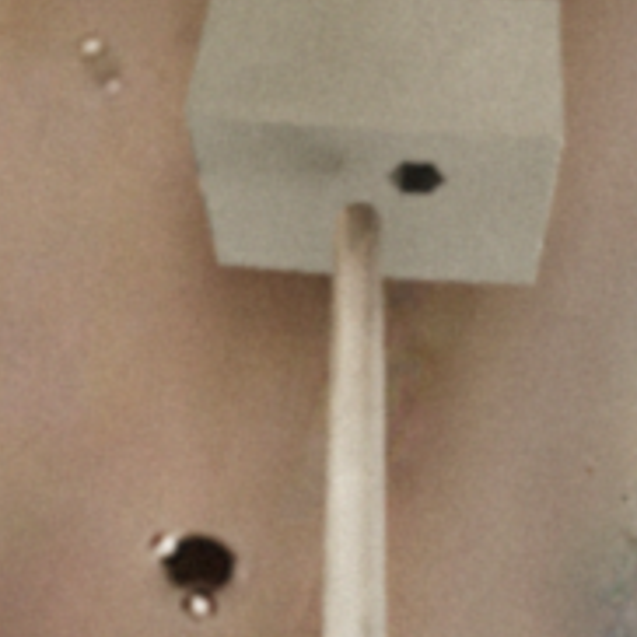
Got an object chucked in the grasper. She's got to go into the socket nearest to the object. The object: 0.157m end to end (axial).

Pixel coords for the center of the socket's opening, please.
(416, 178)
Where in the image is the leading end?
(358, 217)
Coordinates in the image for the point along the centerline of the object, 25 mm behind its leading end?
(356, 390)
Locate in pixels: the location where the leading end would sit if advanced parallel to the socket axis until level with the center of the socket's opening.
(364, 159)
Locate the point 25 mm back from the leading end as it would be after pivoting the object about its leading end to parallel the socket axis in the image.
(338, 410)
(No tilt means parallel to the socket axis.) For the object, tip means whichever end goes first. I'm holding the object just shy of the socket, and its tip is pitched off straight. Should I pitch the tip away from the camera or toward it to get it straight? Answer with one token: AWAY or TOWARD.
TOWARD
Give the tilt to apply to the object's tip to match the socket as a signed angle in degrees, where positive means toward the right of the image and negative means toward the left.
+4°
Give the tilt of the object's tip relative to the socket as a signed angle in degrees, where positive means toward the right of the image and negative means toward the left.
-4°
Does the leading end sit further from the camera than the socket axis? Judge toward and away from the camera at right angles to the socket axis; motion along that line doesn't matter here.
no
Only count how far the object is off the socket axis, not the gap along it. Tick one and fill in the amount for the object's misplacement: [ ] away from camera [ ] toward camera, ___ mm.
Toward camera, 3.2 mm
